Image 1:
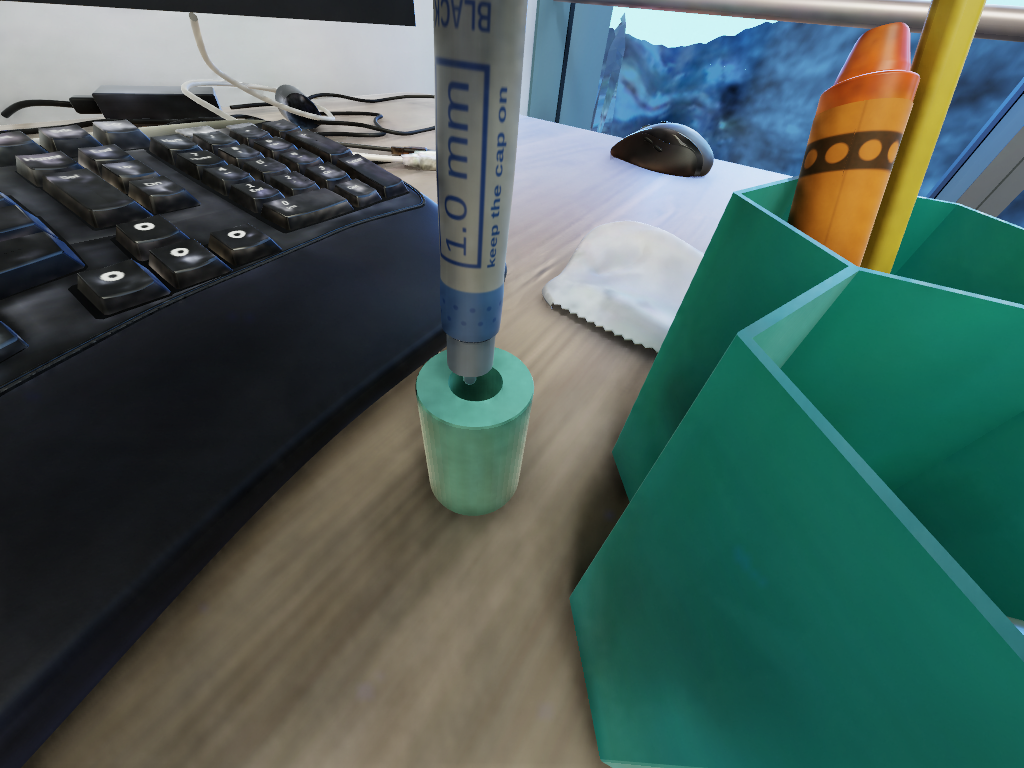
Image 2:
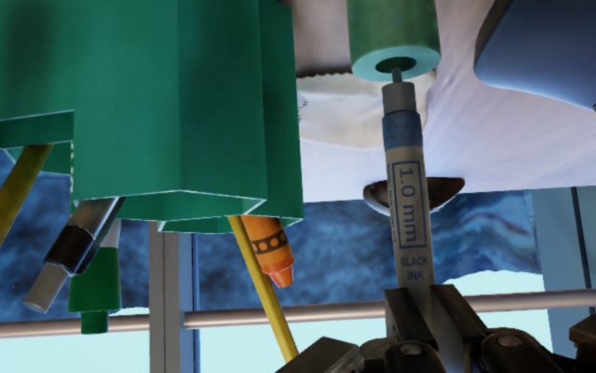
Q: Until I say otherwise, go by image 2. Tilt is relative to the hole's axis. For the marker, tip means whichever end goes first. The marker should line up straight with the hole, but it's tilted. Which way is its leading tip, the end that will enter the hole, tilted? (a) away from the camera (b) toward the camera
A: b

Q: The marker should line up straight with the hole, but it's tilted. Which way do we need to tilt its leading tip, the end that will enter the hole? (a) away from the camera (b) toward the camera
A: a

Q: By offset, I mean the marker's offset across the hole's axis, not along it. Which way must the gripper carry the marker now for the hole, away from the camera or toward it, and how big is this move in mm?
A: Away from the camera, 3.1 mm.

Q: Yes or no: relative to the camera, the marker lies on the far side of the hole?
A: No

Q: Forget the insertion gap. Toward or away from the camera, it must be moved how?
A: Away from the camera
